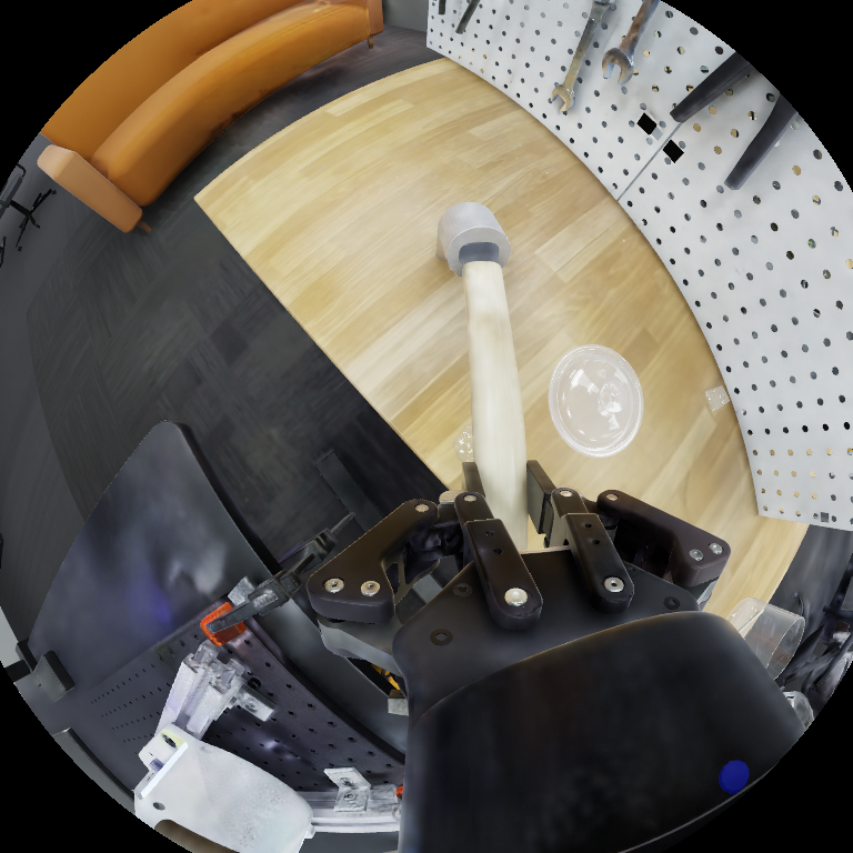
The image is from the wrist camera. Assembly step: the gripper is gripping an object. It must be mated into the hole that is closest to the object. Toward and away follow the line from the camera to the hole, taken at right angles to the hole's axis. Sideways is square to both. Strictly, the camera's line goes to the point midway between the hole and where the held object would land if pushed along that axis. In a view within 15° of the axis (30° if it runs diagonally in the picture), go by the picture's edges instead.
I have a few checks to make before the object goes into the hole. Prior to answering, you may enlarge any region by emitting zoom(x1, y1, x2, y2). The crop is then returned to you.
zoom(390, 190, 590, 390)
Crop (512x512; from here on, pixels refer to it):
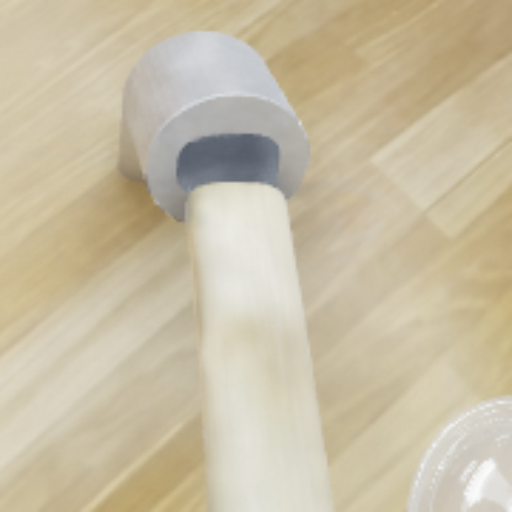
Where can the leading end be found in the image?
[234, 204]
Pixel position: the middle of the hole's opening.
[228, 165]
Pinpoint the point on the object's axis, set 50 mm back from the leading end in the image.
[252, 348]
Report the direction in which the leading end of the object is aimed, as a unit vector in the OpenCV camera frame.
[0.00, -0.94, 0.33]
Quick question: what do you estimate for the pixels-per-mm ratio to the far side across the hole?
3.0
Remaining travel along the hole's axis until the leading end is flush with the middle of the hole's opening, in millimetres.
2.4 mm
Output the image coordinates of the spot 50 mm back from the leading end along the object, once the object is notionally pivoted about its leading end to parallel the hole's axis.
[283, 329]
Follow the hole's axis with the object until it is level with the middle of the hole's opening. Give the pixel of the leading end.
[232, 199]
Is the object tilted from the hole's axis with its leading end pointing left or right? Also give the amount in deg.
Right, 9.8°
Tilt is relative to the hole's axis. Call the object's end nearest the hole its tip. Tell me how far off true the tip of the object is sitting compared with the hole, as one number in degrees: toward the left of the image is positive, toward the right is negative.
-9.8°
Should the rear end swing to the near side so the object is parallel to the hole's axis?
Yes
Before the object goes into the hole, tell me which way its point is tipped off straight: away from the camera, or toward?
Toward
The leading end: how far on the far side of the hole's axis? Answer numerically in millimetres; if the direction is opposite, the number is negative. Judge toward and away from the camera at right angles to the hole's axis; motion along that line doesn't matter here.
11.7
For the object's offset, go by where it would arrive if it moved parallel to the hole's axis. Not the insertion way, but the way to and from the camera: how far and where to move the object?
11.7 mm closer to the camera
